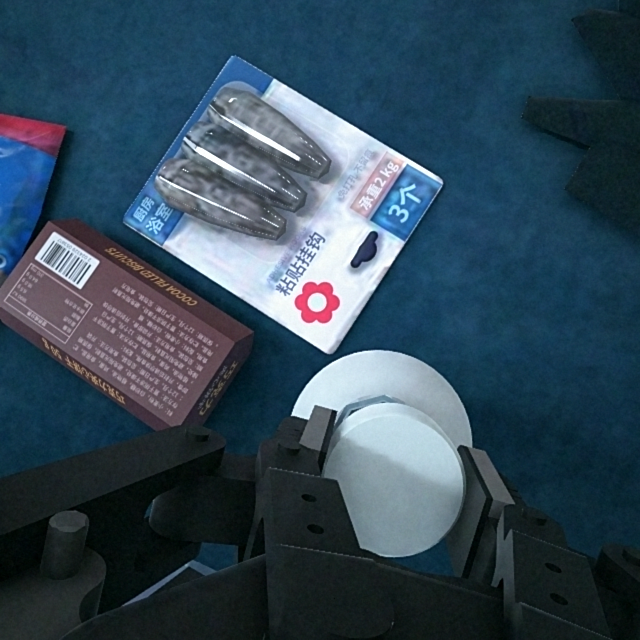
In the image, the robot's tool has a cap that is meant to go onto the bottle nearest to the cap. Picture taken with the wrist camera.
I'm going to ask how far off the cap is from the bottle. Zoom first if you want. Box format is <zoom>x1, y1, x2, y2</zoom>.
<zoom>240, 300, 500, 560</zoom>
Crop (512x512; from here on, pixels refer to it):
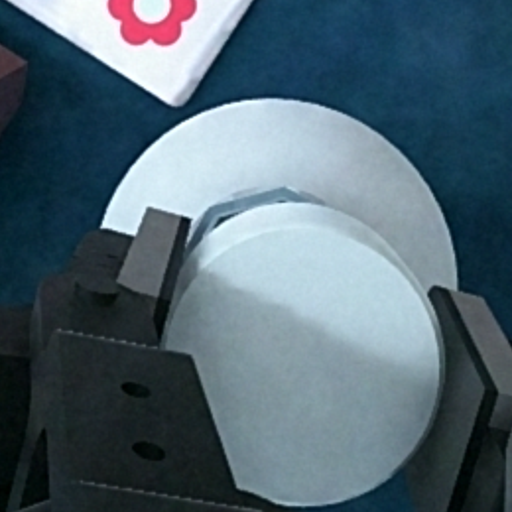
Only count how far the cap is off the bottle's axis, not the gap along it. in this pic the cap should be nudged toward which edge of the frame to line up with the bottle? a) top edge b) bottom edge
a
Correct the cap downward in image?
No
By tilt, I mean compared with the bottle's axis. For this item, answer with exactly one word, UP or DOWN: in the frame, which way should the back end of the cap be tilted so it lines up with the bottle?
UP
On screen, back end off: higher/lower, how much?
Lower, 9°
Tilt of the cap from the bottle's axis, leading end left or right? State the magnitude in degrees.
Left, 1 degree
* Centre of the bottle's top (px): (273, 290)
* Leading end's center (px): (294, 331)
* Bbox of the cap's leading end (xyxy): [165, 202, 424, 461]
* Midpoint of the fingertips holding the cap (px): (292, 329)
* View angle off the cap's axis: 13 degrees
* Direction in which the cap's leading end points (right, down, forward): [0.07, 0.03, 1.00]
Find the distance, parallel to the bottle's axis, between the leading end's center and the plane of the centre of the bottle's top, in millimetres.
Can't tell exactly when looking along the axis: probably 0 to 9 mm. A side view would help.
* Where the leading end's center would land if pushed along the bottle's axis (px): (293, 328)
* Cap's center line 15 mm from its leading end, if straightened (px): (296, 339)
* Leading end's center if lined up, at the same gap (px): (273, 292)
